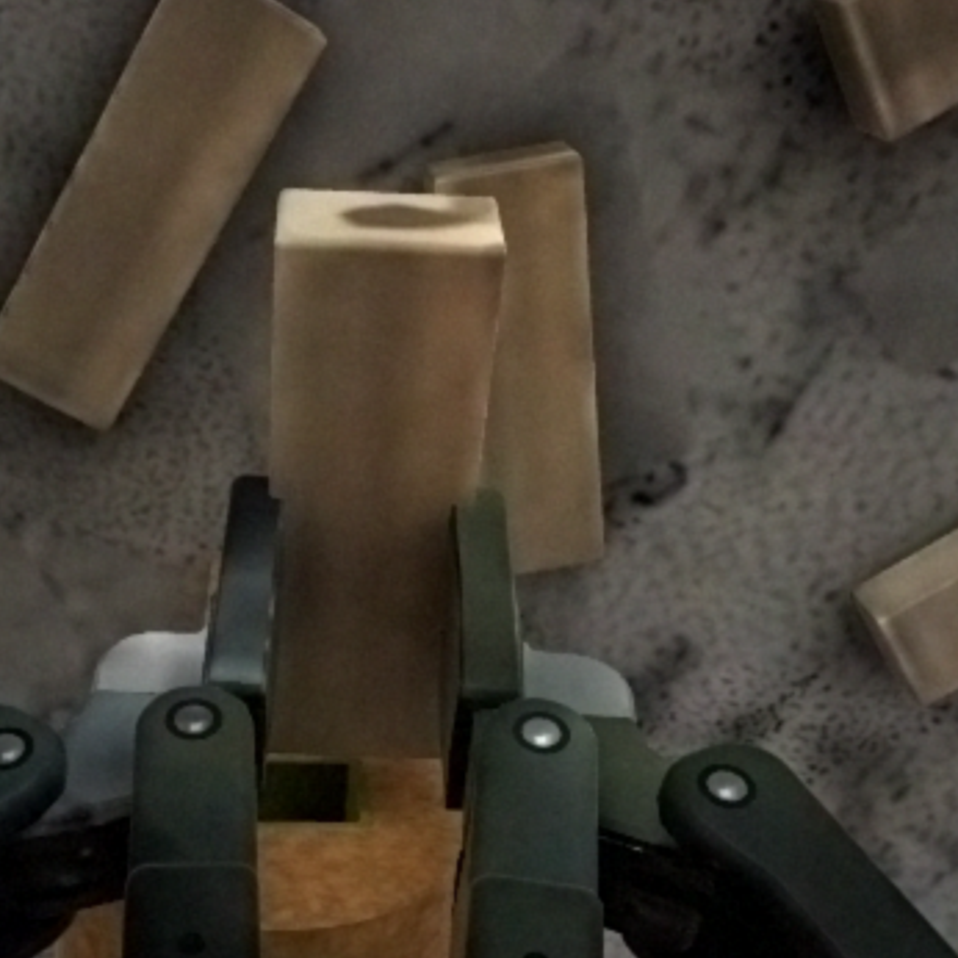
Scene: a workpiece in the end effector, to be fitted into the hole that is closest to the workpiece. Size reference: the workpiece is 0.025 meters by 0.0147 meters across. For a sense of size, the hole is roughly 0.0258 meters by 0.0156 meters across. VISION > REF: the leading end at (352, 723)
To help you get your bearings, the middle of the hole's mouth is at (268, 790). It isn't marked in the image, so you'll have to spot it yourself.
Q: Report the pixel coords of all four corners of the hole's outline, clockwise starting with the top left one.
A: (179, 761), (350, 763), (361, 822), (180, 820)
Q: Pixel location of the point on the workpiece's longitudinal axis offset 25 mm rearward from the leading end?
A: (362, 583)
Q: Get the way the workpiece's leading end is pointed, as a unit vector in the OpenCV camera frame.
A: [-0.04, 0.77, 0.64]
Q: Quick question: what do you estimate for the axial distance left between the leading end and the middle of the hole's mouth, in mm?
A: 12.6
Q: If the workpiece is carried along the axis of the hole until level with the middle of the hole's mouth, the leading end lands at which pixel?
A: (345, 796)
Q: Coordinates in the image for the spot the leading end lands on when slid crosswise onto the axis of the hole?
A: (273, 717)
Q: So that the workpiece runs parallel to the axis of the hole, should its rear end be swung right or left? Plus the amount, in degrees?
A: 1 degree right
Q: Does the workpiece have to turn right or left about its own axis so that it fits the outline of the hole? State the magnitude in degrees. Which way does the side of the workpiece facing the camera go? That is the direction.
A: 5 degrees right
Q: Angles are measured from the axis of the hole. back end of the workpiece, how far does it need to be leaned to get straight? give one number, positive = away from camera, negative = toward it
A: +11°
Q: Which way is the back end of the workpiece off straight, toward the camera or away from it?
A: Toward the camera, by 11°.
